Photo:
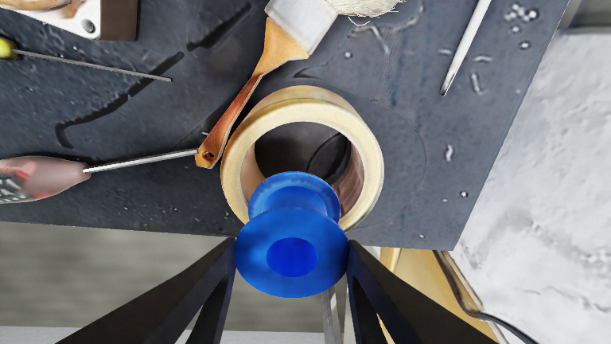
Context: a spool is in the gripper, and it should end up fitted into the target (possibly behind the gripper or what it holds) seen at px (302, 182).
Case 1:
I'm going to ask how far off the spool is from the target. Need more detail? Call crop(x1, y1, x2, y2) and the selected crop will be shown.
crop(170, 70, 400, 300)
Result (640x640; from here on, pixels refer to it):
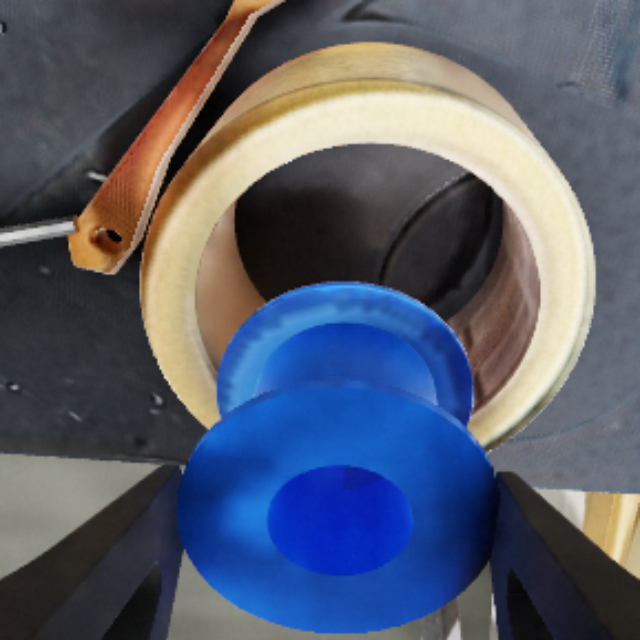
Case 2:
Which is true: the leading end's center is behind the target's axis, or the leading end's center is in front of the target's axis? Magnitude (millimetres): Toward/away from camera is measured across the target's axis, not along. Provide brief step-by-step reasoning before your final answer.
Leading end at (346, 395), target at (368, 313)
Gap along the axis ≈ 27.4 mm
Pushed straight in, it lands at (350, 325)
Its miss has a component of 13.0 px away from the viewer
Scale that way ≈ 3.77 px/mm
Offset = 13.0 / 3.77 = 3.4 mm
Answer: 3.4 mm behind
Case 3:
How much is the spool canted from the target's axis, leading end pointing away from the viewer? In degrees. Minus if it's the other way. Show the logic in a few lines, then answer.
Leading end at (346, 395)
30 mm back along its center line: (342, 504)
If it were straight, that would be at (339, 505)
The difference has a component of 1.5 px toward the viewer
At about 4.72 px/mm, that's 1.5 / 4.72 = 0.3 mm
Its back end leans asin(0.3 / 30) = 1° that way, so its leading end points away from the viewer
Answer: 1
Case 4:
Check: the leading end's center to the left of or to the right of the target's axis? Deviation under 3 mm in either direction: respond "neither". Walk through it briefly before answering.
Leading end at (346, 395), target at (368, 313)
Gap along the axis ≈ 27.4 mm
Pushed straight in, it lands at (350, 325)
Its miss has a component of 18.5 px to the left
Scale that way ≈ 4.33 px/mm
Offset = 18.5 / 4.33 = 4.3 mm
Answer: Left
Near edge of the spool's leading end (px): (348, 280)
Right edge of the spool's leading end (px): (472, 398)
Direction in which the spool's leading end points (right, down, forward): [-0.02, -0.44, 0.90]
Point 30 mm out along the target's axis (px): (368, 388)
